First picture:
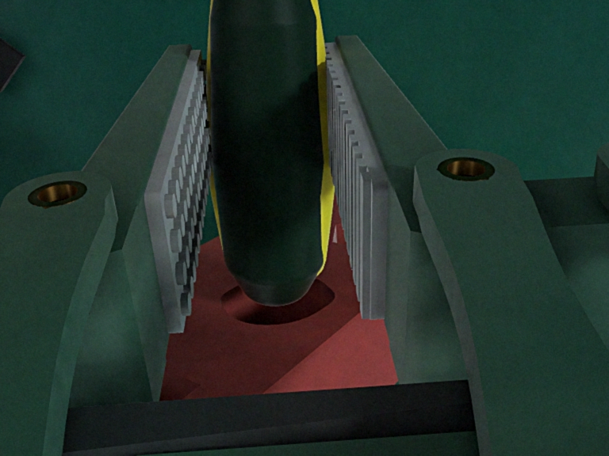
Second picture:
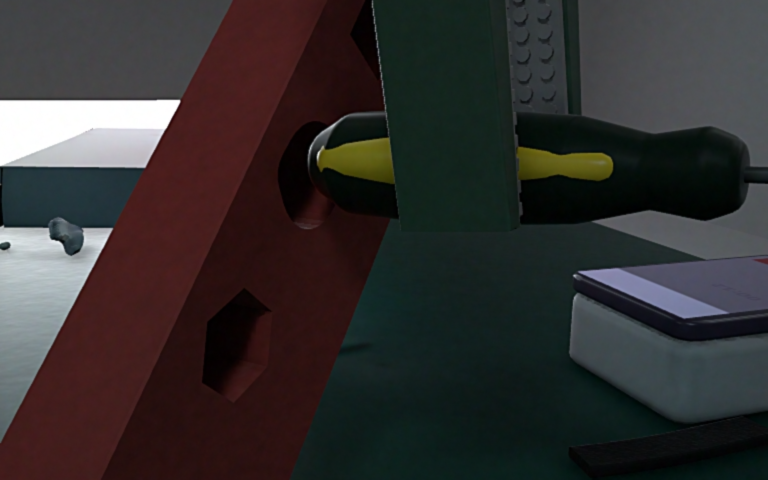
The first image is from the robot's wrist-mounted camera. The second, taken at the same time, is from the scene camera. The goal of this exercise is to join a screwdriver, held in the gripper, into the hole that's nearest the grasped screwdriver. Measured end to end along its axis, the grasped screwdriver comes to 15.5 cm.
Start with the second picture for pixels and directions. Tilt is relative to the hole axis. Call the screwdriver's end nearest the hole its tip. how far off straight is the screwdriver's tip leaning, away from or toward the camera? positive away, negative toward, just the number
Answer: +4°
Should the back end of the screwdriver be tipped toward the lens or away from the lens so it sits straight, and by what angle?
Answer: Away from the lens, 4°
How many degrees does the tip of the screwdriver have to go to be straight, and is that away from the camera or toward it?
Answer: 4°, toward the camera
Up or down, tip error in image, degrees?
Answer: Down 3°
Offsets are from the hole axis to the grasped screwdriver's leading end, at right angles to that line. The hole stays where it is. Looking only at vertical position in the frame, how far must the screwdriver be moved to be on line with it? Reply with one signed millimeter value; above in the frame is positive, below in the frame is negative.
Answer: -3 mm
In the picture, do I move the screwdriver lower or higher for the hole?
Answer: Move it lower in the picture.
